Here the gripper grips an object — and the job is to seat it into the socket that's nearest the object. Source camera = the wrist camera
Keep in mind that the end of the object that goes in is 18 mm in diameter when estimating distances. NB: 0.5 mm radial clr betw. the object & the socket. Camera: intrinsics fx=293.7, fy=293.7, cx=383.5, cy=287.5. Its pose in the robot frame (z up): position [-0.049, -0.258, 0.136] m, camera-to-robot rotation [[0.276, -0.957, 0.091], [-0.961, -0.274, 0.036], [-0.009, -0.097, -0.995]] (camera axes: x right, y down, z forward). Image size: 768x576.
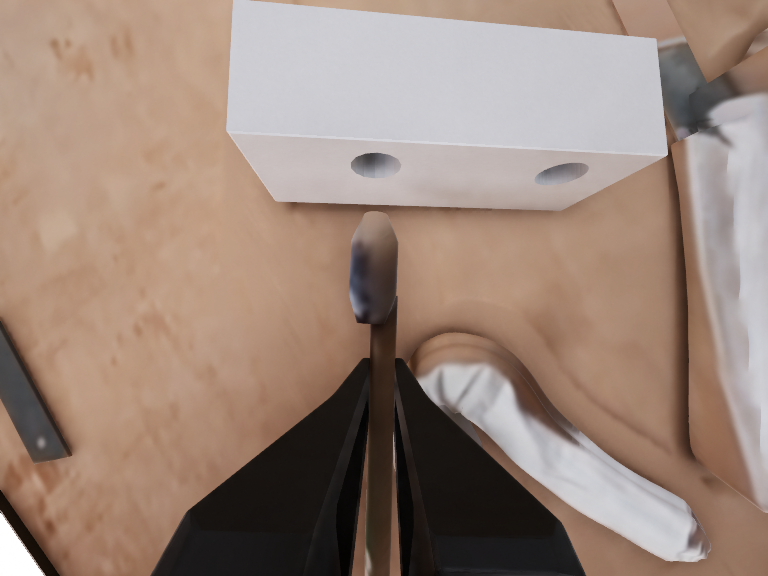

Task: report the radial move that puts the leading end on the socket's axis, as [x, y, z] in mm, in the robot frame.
[0.0, -0.1, 3.7]
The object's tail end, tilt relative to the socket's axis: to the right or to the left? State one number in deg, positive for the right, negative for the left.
-2
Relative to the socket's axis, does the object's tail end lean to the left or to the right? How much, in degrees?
2 degrees left
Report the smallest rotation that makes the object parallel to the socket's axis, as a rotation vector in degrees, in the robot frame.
[0, 2, 2]
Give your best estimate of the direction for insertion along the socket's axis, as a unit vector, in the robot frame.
[0.96, 0.28, 0.00]
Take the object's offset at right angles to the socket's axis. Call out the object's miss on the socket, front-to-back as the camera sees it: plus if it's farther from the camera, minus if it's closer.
+3.7 mm
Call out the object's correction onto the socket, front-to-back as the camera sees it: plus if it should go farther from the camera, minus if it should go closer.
-3.7 mm
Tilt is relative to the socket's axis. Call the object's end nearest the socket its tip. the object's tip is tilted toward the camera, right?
yes
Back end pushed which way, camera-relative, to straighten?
Toward the camera.
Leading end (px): (375, 214)
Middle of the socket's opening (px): (375, 166)
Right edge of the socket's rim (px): (401, 166)
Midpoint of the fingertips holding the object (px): (382, 370)
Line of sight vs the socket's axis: 62 degrees
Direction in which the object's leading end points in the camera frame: [0.03, -1.00, 0.07]
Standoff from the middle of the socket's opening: 17.4 mm
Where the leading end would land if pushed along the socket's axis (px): (375, 171)
